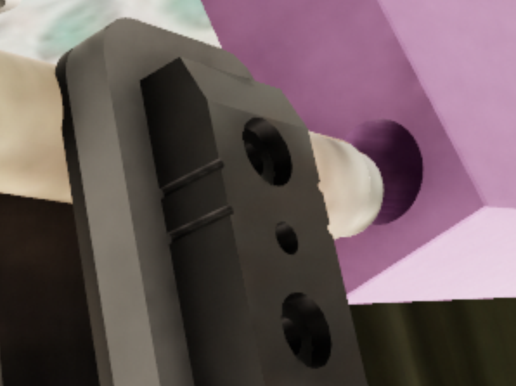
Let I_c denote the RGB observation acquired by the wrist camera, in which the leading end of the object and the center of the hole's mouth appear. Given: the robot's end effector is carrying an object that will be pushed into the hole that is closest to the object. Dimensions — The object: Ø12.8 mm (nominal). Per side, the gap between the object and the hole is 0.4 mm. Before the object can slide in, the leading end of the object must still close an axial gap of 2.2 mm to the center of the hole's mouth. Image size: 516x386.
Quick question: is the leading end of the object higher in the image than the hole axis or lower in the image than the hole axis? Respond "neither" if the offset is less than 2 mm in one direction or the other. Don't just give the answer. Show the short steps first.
Leading end at [350, 194], hole at [376, 171]
Gap along the axis ≈ 2.2 mm
Pushed straight in, it lands at [360, 195]
Its miss has a component of 24.8 px down in the image
Scale that way ≈ 7.86 px/mm
Offset = 24.8 / 7.86 = 3.2 mm
Answer: Lower
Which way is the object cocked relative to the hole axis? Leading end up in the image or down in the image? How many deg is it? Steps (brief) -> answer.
Leading end at [350, 194]
50 mm back along its center line: [51, 132]
If it were straight, that would be at [44, 172]
The difference has a component of 40.5 px up in the image
At about 10.47 px/mm, that's 40.5 / 10.47 = 3.9 mm
Its rear end leans asin(3.9 / 50) = 4° that way, so its leading end points down in the image
Answer: 4° down
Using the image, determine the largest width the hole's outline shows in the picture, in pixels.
107
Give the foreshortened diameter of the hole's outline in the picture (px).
89
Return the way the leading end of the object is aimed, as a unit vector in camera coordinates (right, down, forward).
[0.69, 0.12, 0.72]
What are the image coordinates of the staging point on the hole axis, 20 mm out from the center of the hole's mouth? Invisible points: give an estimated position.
[276, 161]
